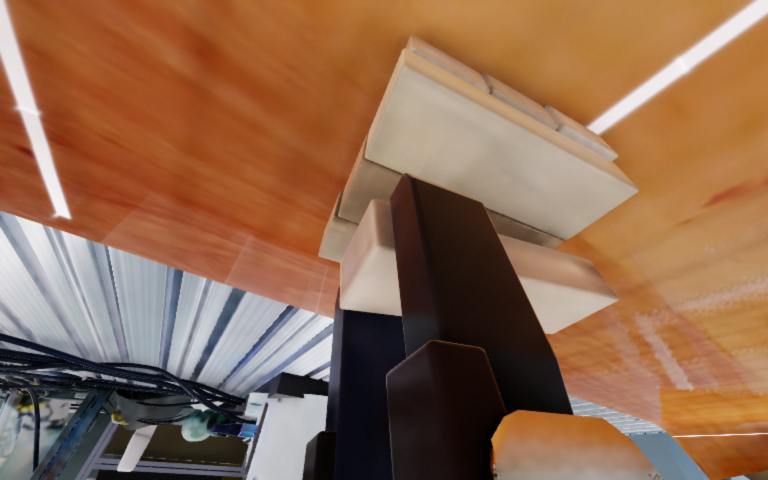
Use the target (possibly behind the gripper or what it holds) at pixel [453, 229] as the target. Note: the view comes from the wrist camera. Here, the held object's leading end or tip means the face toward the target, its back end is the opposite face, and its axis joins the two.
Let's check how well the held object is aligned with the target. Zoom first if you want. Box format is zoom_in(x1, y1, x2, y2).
zoom_in(270, 0, 710, 440)
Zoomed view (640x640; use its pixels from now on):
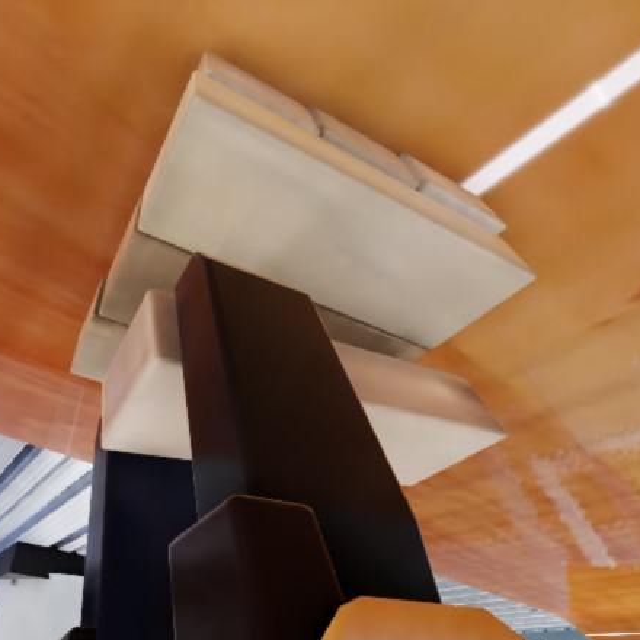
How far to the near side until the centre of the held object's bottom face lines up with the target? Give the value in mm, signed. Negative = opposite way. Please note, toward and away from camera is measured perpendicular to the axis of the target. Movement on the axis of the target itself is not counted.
0
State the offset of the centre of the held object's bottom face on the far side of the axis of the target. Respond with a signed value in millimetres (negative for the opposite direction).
0
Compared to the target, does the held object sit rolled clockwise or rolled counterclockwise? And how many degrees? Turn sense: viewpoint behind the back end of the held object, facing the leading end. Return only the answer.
0 degrees
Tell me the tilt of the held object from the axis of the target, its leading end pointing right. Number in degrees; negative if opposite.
-8
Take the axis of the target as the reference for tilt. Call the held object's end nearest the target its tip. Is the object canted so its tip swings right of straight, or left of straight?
Left
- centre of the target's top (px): [267, 334]
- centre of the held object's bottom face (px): [295, 378]
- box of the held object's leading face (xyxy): [101, 286, 465, 432]
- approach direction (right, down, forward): [0.05, -0.74, 0.67]
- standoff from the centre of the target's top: 14 mm
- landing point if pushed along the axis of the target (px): [285, 329]
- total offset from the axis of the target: 4 mm
